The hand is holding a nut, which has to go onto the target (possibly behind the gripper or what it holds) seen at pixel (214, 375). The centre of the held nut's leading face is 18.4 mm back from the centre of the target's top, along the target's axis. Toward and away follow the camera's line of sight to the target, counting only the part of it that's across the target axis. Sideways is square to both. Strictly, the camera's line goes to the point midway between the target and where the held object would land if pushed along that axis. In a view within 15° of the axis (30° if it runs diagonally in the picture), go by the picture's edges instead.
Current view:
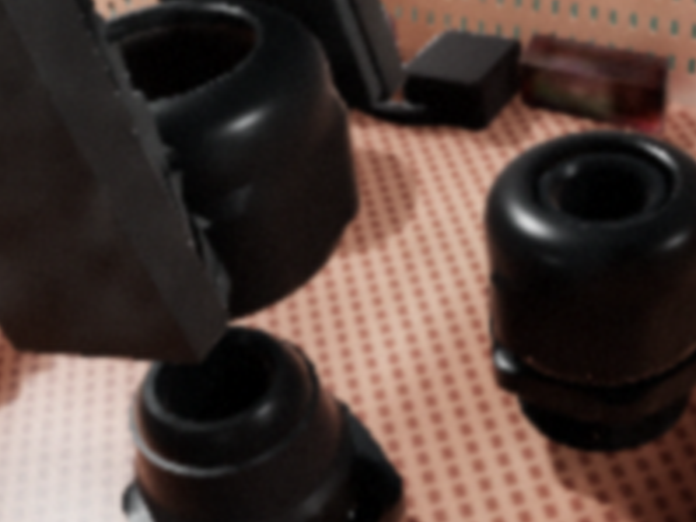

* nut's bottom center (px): (203, 232)
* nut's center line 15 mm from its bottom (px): (178, 133)
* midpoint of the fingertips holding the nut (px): (222, 196)
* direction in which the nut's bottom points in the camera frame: [0.08, 0.84, 0.54]
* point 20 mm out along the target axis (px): (174, 260)
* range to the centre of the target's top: 13.7 cm
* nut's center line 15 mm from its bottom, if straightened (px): (174, 133)
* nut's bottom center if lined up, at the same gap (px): (178, 270)
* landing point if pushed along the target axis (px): (235, 335)
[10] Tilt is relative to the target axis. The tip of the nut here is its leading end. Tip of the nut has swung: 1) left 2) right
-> 1
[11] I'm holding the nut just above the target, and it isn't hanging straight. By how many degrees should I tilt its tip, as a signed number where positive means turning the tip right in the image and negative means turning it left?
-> 2°
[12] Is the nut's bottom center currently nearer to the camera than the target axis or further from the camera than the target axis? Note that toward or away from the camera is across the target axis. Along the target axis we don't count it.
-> further
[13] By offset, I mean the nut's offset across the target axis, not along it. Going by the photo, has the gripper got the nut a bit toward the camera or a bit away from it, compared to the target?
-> A bit away from the camera, 6 mm.
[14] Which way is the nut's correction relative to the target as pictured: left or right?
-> Left
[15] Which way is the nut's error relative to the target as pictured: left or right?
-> Right
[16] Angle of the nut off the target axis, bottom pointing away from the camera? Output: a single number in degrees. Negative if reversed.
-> 1
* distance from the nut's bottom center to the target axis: 8 mm
